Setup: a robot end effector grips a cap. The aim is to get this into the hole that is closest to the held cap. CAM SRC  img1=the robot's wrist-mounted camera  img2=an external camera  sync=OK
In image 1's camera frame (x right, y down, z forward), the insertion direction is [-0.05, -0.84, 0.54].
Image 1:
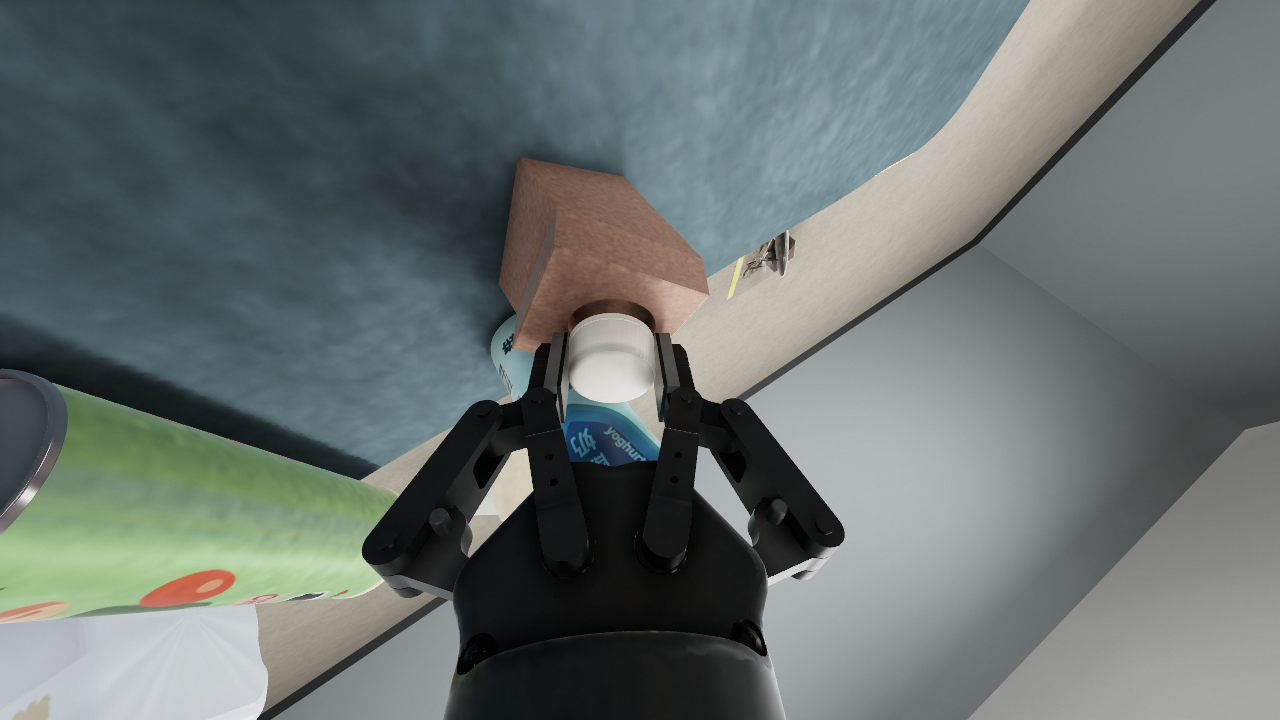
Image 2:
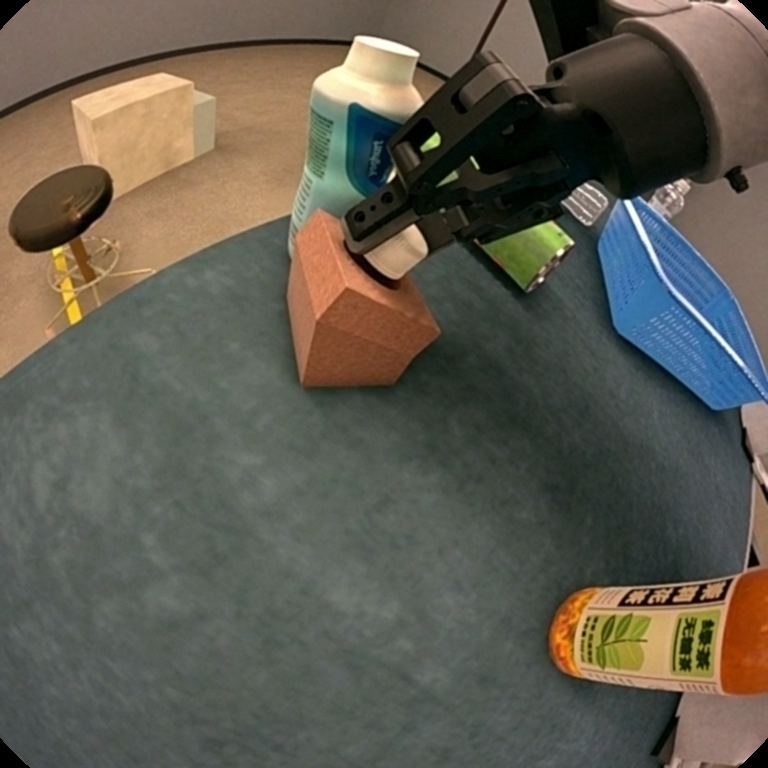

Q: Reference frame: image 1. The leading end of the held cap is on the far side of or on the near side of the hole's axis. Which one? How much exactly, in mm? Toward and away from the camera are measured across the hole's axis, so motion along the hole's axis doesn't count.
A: 4.5 mm to the far side
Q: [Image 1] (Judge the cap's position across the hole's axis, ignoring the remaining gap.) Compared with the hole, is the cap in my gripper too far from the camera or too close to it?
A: It's too far from the camera.
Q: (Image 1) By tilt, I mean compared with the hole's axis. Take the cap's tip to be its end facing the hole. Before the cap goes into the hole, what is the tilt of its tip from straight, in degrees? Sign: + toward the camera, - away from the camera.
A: -7.7°
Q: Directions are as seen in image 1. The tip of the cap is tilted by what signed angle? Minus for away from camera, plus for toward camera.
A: -7.7°
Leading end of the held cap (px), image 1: (611, 344)
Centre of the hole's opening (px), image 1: (612, 328)
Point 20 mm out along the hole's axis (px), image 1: (612, 363)
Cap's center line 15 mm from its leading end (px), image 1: (611, 368)
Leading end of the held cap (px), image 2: (376, 249)
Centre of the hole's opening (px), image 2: (372, 263)
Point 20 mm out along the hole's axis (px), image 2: (397, 237)
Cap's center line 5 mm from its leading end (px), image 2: (382, 244)
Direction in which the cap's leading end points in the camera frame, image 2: [-0.73, 0.45, 0.51]
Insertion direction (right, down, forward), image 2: [-0.66, 0.56, 0.49]
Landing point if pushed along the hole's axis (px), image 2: (368, 257)
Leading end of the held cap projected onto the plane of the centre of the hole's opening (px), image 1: (611, 333)
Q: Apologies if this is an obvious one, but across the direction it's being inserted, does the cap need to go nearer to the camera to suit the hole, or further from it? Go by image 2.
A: nearer
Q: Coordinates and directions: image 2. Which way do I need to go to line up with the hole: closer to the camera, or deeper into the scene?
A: Closer to the camera.
